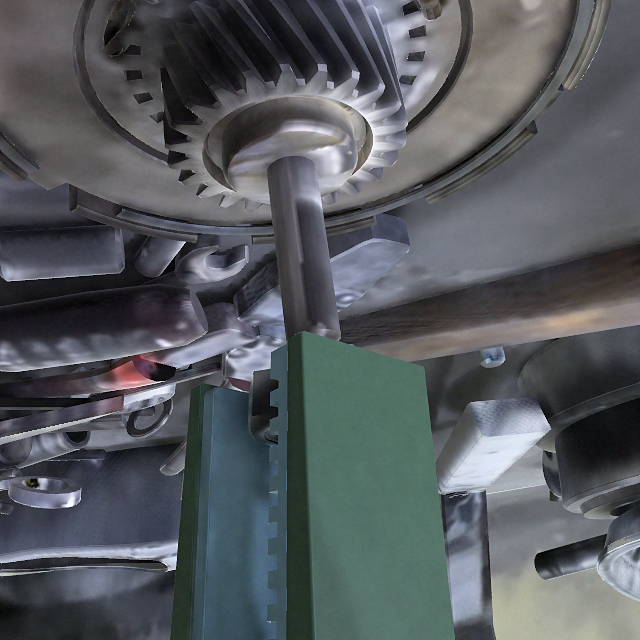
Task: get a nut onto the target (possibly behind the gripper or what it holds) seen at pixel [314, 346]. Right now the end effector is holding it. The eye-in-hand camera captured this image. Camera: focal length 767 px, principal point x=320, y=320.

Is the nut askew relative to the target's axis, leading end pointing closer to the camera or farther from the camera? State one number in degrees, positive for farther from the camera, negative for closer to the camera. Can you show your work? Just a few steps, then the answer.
If it were straight, the nut would be seen about 72° from end-on
It's seen about 70° from end-on
Its rear end leans 72 - 70 = 2° closer to the camera, so its leading end points farther from the camera
=> 2
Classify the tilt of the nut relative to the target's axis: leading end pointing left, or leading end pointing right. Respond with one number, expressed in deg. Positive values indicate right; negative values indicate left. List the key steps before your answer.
Leading end at x=304, y=384
10 mm back along its center line: x=303, y=446
If it were straight, that would be at x=311, y=446
The difference has a component of 7.8 px left
At about 6.5 px/mm, that's 7.8 / 6.5 = 1.2 mm
Its rear end leans asin(1.2 / 10) = 7° that way, so its leading end points right
=> 7
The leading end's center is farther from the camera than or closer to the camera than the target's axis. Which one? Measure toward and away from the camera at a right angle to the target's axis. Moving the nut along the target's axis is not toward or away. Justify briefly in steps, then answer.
Leading end at x=304, y=384, target at x=314, y=346
Gap along the axis ≈ 6.9 mm
Pushed straight on, it lands at x=299, y=344
Its miss has a component of 3.6 px closer to the camera
Scale that way ≈ 2.2 px/mm
Offset = 3.6 / 2.2 = 1.6 mm
=> Closer
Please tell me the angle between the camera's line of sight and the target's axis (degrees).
69 deg
